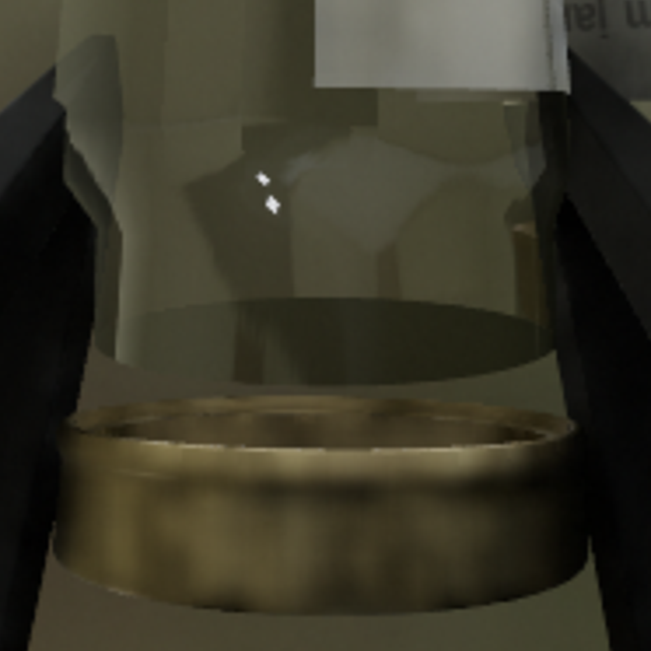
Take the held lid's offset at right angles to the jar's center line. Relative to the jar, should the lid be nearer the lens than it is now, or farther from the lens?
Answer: Nearer

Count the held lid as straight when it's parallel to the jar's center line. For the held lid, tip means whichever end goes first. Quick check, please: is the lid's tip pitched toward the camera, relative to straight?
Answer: No
